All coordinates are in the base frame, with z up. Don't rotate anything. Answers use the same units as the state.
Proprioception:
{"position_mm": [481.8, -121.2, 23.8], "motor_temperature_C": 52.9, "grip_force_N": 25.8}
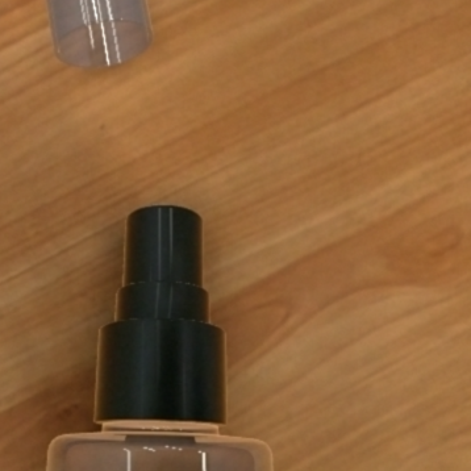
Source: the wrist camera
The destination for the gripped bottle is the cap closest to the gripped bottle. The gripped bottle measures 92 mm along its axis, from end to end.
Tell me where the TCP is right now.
[481.8, -121.2, 23.8]

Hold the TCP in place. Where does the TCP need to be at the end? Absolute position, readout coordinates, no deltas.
[481.8, -121.2, 23.8]
